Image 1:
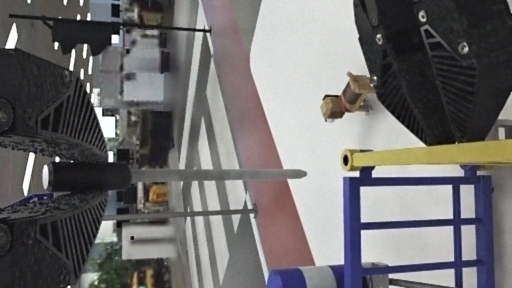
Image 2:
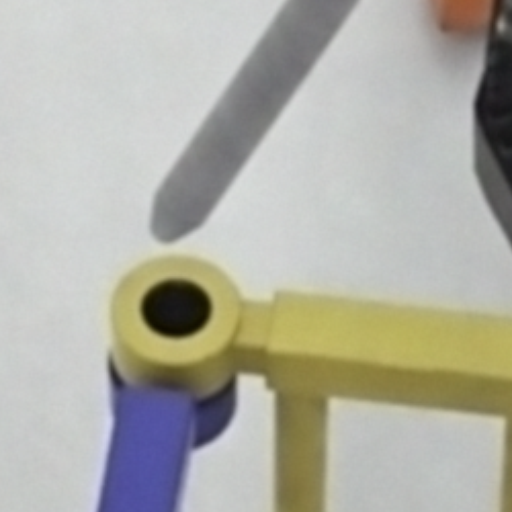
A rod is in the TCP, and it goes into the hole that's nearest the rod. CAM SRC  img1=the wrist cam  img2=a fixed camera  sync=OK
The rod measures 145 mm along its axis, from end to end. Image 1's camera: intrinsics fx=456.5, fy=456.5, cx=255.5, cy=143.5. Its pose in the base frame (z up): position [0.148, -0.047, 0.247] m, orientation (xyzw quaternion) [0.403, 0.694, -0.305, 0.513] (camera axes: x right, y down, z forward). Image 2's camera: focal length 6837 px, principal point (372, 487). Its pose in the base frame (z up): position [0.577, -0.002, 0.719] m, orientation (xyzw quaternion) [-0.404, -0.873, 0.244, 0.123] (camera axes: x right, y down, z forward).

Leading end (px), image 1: (305, 173)
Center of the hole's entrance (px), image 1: (345, 160)
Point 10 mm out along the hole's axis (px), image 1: (331, 160)
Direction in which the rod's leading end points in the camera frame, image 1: [0.80, 0.03, 0.60]
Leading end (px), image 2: (164, 229)
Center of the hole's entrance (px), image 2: (176, 308)
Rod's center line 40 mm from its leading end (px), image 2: (301, 31)
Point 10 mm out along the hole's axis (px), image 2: (175, 256)
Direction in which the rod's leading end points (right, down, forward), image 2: [-0.36, 0.45, 0.82]
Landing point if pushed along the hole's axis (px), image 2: (166, 373)
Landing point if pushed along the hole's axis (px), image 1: (346, 173)

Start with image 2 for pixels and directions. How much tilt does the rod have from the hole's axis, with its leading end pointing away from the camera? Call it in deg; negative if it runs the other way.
3

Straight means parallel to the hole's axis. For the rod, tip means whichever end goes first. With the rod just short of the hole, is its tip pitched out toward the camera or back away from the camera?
Back away from the camera

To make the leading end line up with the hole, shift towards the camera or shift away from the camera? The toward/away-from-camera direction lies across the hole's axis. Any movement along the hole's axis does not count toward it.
Away

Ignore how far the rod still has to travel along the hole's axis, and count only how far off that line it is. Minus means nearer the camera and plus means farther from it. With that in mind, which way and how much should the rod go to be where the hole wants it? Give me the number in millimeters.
+8.1 mm

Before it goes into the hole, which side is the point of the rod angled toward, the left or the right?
It's angled toward the left.

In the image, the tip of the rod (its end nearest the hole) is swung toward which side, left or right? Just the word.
left
